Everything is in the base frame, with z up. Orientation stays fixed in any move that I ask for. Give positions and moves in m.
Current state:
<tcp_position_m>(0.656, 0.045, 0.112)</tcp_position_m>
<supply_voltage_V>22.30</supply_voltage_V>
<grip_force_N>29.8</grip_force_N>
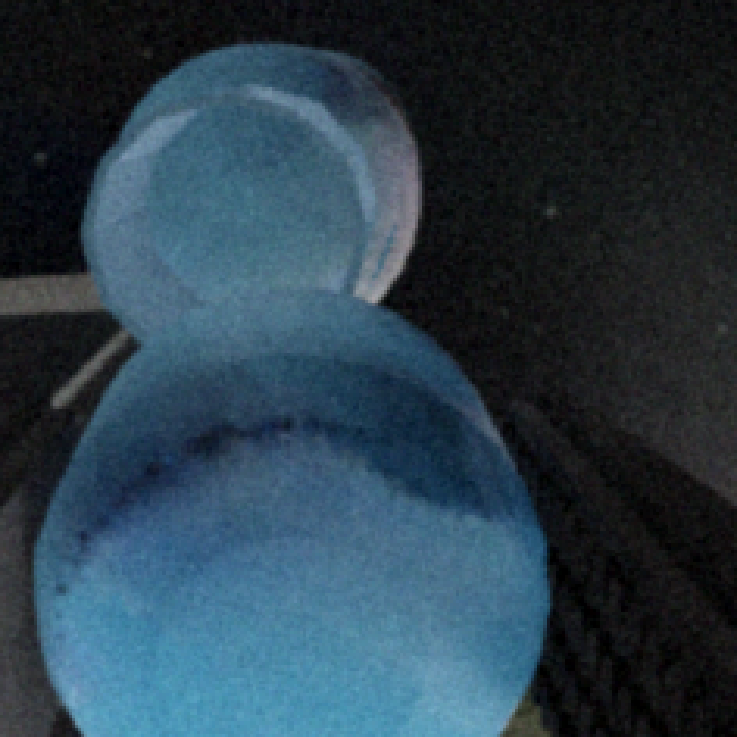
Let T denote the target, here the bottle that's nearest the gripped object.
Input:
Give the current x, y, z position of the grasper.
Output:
(0.656, 0.045, 0.112)
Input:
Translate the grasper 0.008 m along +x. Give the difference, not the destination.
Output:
(0.008, 0.000, 0.000)
